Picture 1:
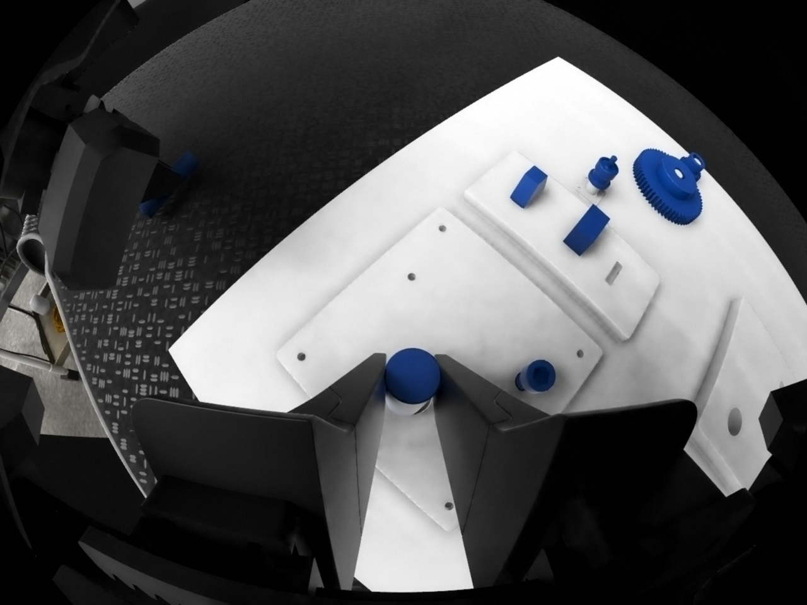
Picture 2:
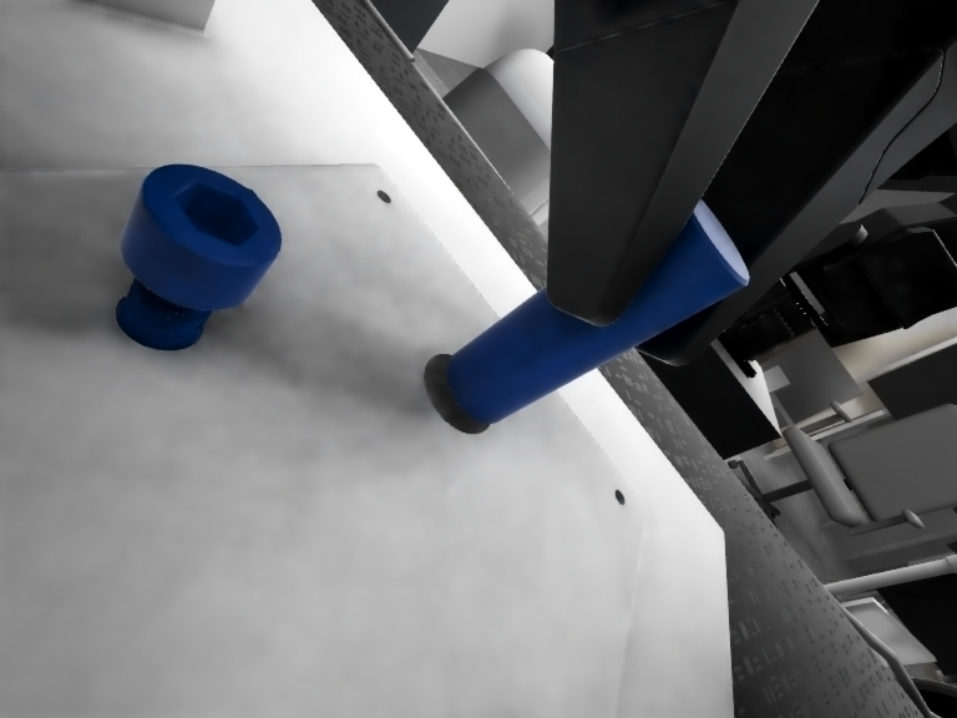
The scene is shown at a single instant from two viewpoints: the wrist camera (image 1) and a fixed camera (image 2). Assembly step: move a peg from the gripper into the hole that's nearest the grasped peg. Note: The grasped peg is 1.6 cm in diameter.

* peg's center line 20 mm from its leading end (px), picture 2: [552, 338]
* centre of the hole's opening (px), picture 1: [412, 393]
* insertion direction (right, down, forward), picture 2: [-0.67, 0.50, 0.55]
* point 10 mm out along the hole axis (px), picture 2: [496, 366]

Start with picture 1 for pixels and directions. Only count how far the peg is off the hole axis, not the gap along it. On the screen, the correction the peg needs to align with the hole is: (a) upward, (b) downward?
(a) upward

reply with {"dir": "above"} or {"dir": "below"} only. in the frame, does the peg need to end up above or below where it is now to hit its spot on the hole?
{"dir": "above"}
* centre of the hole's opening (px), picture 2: [460, 392]
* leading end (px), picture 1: [404, 397]

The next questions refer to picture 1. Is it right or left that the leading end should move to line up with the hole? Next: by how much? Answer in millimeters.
3.3 mm right

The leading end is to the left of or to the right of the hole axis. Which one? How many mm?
3.3 mm left
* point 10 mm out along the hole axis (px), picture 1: [413, 392]

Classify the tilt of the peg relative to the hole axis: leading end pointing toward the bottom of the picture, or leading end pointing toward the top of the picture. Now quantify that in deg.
4° down

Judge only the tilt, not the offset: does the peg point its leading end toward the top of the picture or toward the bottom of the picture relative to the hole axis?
down
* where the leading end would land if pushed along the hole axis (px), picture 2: [471, 390]
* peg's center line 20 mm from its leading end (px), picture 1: [407, 390]
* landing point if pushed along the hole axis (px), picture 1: [404, 397]
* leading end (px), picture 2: [477, 386]
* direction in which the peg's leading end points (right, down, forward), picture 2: [-0.65, 0.45, 0.61]

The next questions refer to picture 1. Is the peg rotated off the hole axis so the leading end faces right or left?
left

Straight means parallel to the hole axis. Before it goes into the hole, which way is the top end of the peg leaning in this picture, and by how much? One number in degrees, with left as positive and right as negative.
-2°
